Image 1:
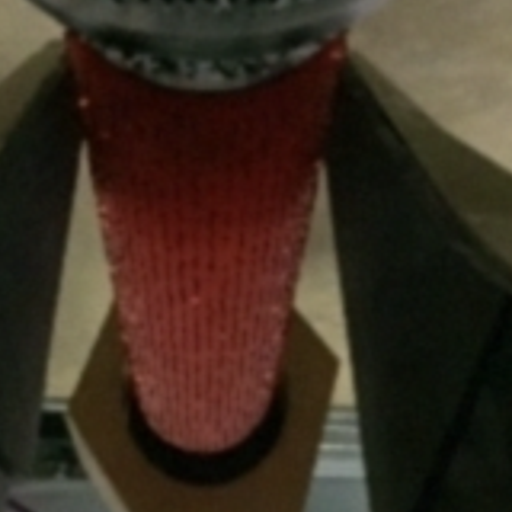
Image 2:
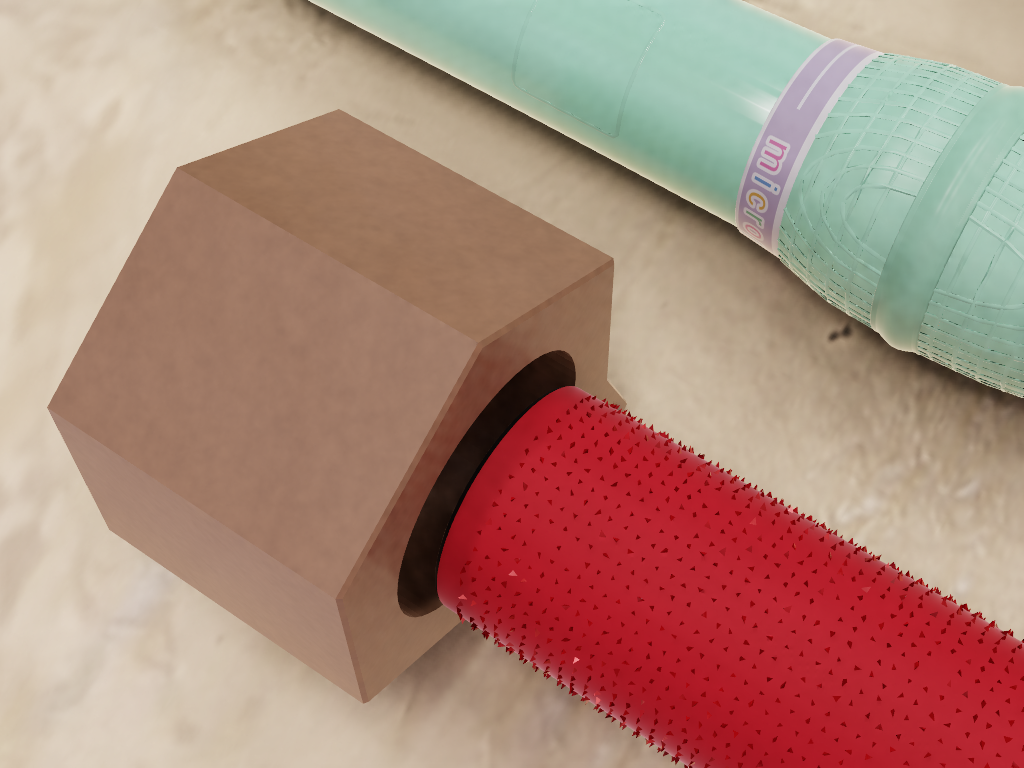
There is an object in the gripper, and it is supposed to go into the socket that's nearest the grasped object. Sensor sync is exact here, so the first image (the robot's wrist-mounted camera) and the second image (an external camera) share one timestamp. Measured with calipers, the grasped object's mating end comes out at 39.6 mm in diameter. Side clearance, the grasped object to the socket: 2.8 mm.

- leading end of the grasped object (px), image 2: (509, 495)
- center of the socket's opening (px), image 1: (205, 385)
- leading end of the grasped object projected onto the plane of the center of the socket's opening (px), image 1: (204, 372)
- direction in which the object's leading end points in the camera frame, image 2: [-0.81, -0.47, 0.36]
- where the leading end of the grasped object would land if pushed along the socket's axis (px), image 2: (496, 486)
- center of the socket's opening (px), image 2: (490, 485)
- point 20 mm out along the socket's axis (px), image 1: (205, 359)
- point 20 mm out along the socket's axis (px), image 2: (604, 554)
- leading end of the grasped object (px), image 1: (204, 369)
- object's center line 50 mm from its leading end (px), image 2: (803, 675)

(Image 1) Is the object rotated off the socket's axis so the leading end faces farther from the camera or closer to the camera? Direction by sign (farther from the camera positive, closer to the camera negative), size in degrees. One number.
3

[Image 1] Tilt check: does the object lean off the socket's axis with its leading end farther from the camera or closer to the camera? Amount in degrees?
farther, 3 degrees

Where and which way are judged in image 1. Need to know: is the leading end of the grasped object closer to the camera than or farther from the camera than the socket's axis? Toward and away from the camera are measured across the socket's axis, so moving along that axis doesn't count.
farther
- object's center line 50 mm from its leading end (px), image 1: (204, 308)

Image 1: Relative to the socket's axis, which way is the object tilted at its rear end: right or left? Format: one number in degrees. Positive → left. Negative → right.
0
